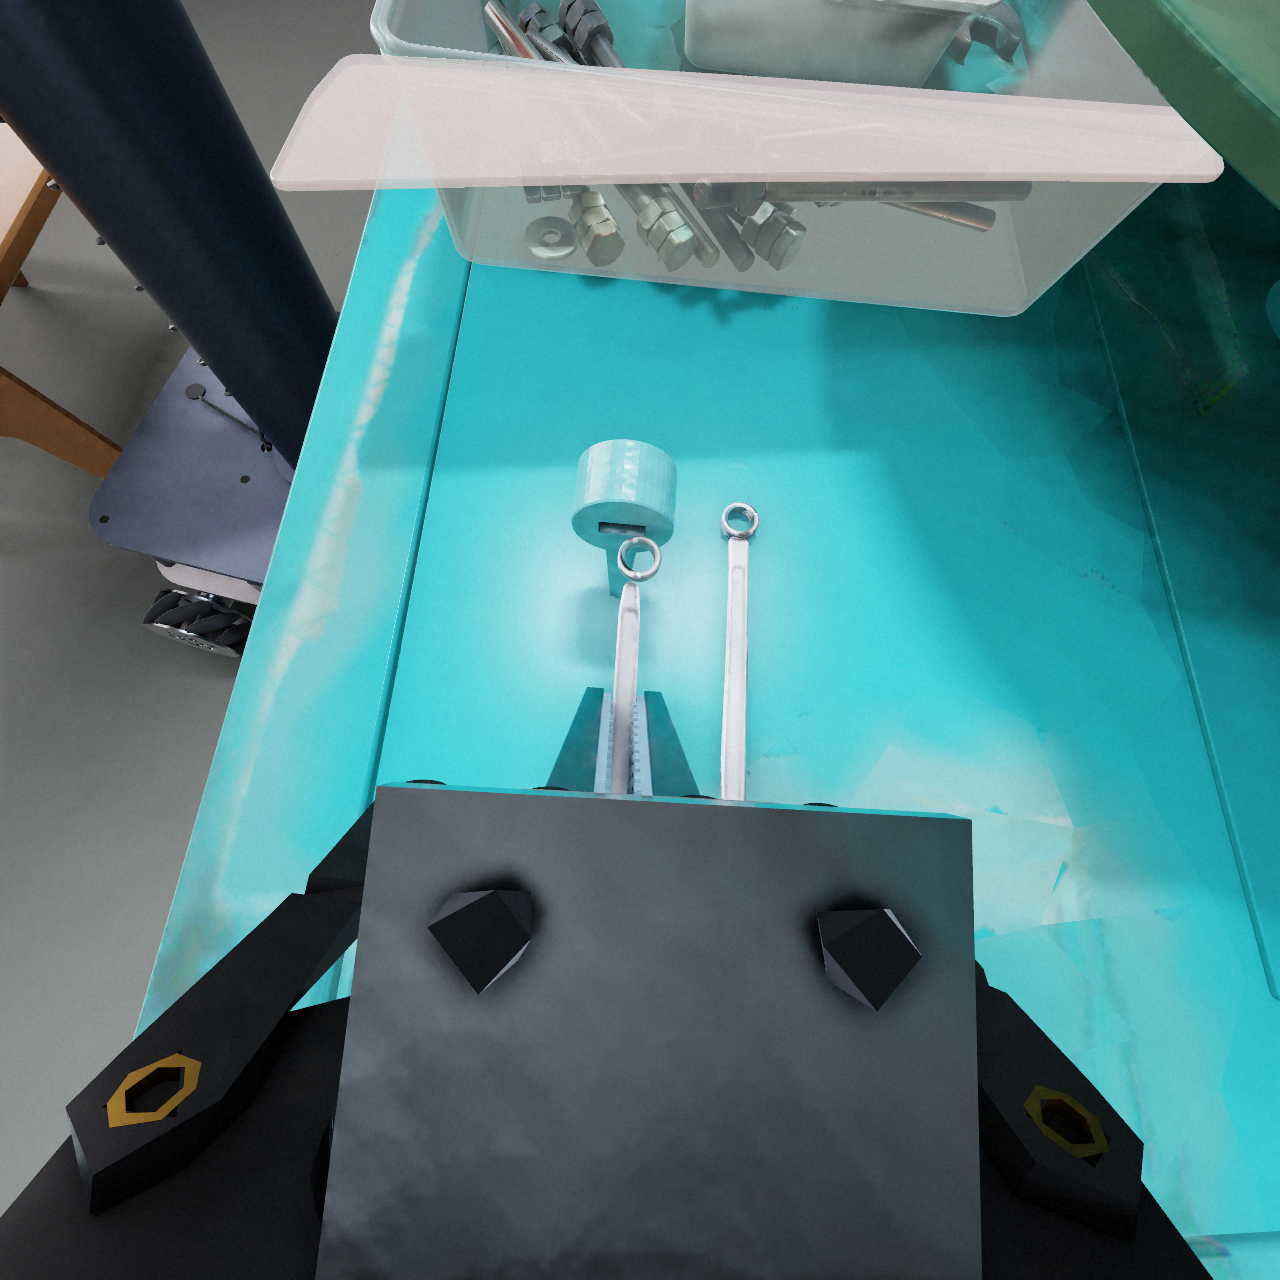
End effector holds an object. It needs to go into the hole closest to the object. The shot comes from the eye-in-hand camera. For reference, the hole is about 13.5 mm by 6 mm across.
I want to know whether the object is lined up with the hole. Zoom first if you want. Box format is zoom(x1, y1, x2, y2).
zoom(530, 470, 760, 700)
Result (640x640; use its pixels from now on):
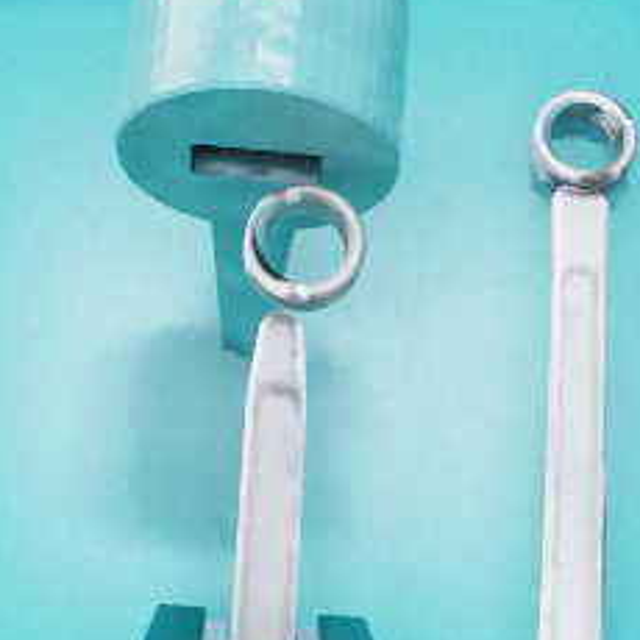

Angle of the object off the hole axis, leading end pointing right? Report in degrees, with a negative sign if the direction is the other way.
-1

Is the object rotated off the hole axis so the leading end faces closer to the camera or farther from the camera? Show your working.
Leading end at (308, 189)
30 mm back along its center line: (289, 483)
If it were straight, that would be at (285, 471)
The difference has a component of 13.5 px farther from the camera
At about 3.37 px/mm, that's 13.5 / 3.37 = 4.0 mm
Its rear end leans asin(4.0 / 30) = 8° that way, so its leading end points closer to the camera
Final answer: Closer

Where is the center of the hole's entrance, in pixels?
(257, 164)

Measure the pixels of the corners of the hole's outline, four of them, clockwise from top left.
(190, 143), (326, 156), (321, 185), (190, 173)

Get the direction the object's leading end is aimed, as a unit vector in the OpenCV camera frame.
[0.06, -0.98, 0.19]

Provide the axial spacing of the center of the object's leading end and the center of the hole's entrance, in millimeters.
2.4 mm

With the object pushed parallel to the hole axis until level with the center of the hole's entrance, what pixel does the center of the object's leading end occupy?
(309, 168)
